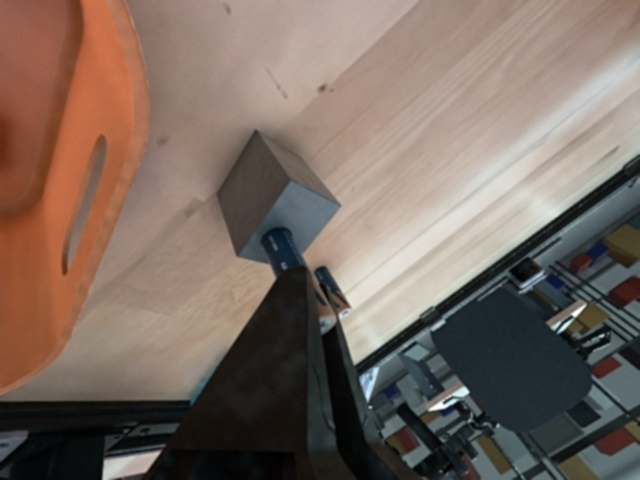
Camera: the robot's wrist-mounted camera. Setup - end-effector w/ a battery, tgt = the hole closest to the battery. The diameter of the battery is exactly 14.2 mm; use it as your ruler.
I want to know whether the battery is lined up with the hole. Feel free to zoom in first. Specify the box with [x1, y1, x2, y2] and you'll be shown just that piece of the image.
[240, 180, 340, 280]
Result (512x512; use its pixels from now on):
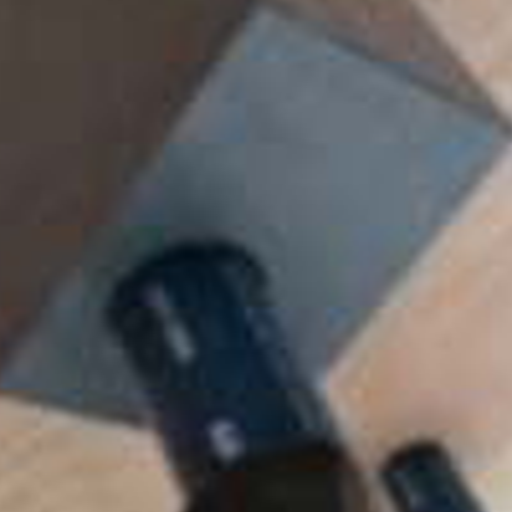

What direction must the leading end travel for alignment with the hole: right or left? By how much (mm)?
0.0 mm
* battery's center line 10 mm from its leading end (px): (218, 374)
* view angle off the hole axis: 45°
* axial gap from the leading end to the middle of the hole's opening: 0.6 mm
